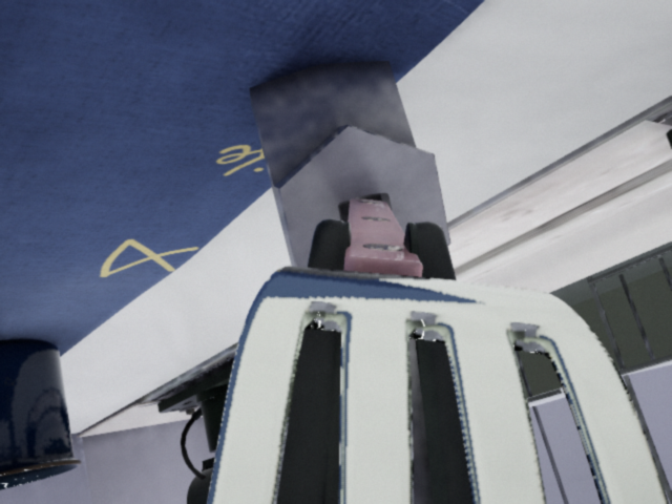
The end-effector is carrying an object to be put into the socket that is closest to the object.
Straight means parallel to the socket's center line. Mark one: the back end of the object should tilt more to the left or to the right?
right

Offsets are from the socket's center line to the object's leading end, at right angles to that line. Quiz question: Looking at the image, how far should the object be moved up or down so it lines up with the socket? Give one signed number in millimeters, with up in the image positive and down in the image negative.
-1.6 mm

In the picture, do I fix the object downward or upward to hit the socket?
Fix it downward in the picture.

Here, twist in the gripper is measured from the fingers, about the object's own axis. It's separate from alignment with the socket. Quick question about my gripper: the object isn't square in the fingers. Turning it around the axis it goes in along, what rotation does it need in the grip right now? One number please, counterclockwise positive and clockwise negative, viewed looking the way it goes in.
5°

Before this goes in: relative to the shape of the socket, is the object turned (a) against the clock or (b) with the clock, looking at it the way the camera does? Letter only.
b

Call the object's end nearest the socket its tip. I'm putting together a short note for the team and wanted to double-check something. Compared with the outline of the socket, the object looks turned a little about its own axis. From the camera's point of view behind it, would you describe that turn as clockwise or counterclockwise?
Clockwise
